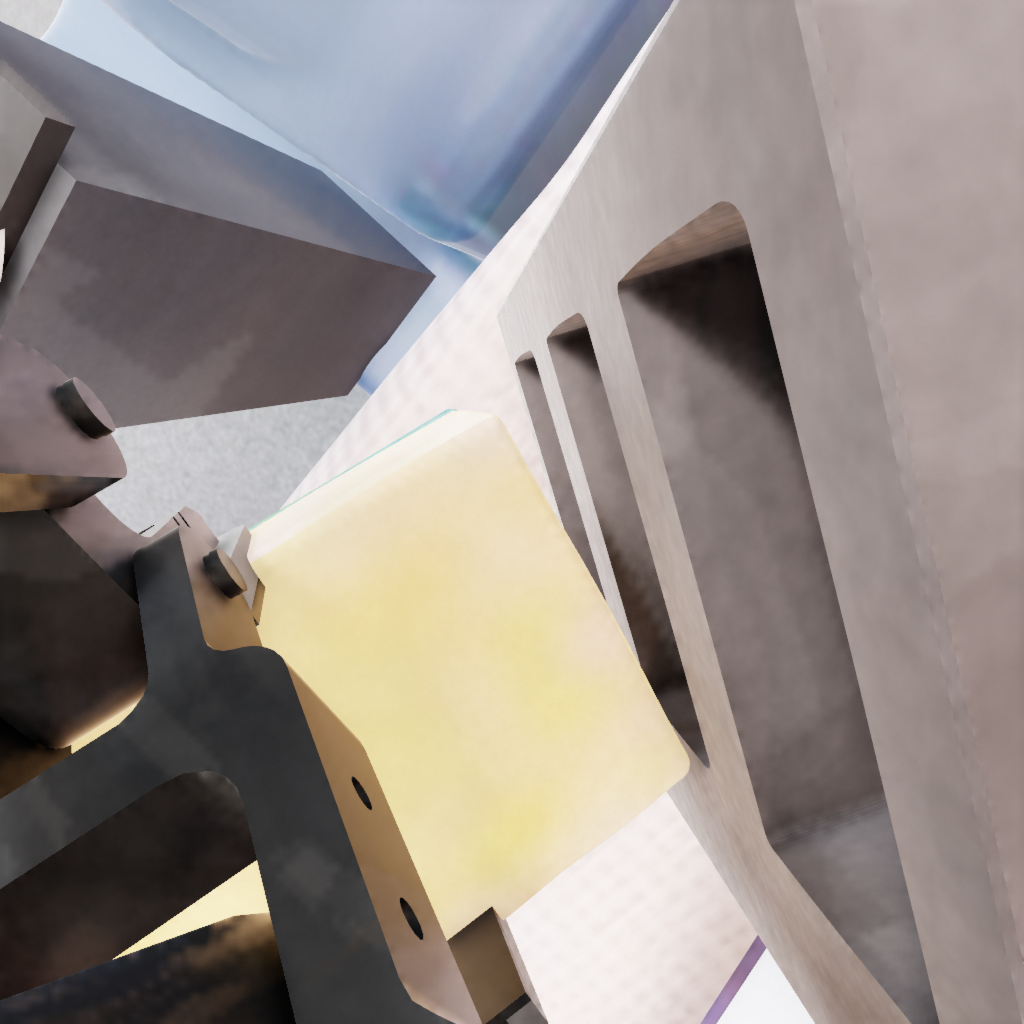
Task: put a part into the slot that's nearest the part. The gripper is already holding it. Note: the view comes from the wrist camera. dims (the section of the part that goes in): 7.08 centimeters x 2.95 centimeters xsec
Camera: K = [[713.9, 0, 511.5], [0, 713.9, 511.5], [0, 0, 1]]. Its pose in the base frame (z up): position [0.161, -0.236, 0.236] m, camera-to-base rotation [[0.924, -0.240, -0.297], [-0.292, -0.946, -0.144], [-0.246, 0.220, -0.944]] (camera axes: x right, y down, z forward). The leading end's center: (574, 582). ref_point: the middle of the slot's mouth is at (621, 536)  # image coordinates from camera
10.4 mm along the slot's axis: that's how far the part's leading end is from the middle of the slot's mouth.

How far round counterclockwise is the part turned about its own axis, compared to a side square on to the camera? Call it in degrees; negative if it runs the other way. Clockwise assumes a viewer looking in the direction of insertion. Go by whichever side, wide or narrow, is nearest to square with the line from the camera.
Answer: -24
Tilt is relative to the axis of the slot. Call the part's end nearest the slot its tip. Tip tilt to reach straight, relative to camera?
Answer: 6° toward the camera.
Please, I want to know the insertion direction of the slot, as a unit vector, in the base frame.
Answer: [0.93, 0.00, -0.37]
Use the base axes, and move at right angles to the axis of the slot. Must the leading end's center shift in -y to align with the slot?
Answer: No
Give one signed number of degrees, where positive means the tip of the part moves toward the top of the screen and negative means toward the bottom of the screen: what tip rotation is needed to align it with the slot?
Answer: -15
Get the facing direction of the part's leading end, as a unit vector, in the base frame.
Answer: [0.83, 0.23, -0.50]
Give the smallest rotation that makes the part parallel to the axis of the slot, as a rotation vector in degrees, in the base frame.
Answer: [-5, -10, -13]
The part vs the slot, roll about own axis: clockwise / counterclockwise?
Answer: Clockwise
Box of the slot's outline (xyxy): [544, 306, 714, 778]
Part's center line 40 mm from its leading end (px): (373, 719)
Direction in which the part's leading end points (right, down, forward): [0.82, -0.53, 0.20]
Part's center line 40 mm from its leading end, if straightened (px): (349, 656)
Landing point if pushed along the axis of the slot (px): (631, 563)
